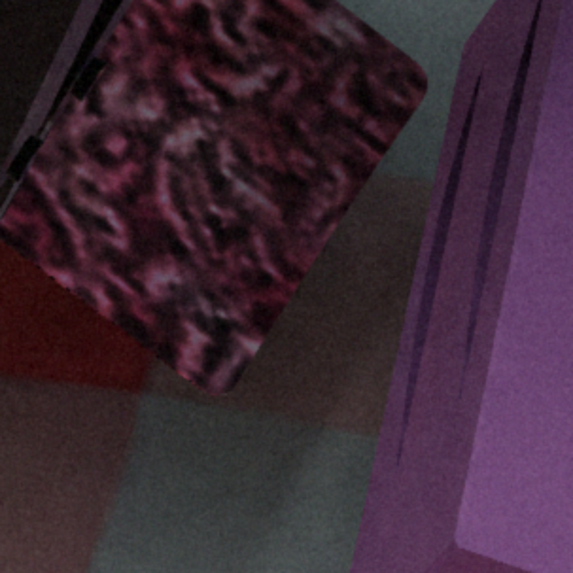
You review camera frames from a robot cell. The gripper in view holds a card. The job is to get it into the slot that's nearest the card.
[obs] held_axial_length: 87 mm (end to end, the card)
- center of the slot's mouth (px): [432, 276]
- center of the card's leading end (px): [327, 242]
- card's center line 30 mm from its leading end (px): [127, 90]
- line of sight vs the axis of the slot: 78°
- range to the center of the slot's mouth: 51.6 cm
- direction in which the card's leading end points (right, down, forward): [0.79, 0.60, 0.13]
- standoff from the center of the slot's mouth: 13.4 mm
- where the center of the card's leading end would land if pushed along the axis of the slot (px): [430, 279]
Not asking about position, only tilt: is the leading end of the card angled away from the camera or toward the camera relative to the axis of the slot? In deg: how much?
toward, 5°
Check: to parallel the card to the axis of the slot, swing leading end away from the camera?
yes
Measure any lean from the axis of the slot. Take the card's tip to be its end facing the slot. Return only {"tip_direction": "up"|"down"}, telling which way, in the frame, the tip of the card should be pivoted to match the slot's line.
{"tip_direction": "up"}
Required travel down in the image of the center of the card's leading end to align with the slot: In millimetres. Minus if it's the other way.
-0.4
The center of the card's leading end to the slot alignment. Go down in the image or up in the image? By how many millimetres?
up, 0.4 mm
